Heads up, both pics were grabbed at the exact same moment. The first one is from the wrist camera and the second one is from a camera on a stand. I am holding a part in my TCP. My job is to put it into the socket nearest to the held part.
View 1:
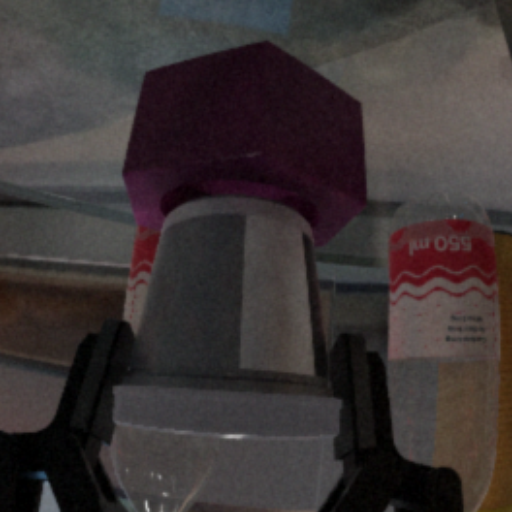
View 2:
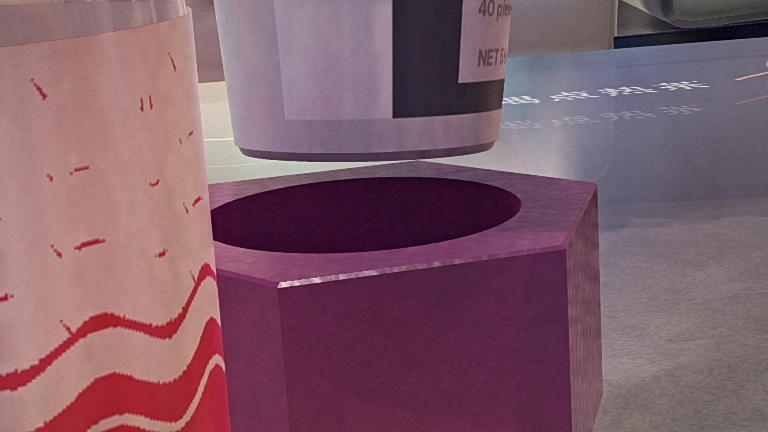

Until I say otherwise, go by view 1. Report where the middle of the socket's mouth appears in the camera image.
(238, 216)
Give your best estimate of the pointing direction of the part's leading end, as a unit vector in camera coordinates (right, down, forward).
[0.06, -0.92, 0.39]
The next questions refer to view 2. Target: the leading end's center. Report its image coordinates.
(367, 149)
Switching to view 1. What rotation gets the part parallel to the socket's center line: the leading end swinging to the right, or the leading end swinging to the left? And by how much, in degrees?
1 degree right
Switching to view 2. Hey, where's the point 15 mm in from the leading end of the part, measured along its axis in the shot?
(365, 72)
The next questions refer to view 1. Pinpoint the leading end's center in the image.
(237, 229)
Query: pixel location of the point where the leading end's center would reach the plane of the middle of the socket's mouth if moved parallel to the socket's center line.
(240, 204)
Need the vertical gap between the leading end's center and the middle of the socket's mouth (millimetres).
9.7
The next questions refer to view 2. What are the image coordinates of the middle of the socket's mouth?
(360, 210)
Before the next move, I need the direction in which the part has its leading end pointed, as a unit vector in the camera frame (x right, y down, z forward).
[0.02, 0.99, 0.14]
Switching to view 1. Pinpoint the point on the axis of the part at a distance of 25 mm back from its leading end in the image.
(233, 298)
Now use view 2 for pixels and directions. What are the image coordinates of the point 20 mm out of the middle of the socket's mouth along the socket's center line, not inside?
(353, 106)
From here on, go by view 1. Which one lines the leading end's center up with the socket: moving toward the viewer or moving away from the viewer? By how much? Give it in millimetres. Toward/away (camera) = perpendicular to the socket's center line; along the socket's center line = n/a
11.6 mm away
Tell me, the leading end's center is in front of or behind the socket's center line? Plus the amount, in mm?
11.6 mm in front
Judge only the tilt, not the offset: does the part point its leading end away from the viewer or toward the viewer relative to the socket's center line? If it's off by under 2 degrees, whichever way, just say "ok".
Away
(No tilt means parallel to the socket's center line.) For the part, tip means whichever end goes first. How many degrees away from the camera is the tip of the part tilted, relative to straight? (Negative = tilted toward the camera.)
6°
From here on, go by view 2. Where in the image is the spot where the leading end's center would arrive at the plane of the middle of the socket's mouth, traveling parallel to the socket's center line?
(370, 197)
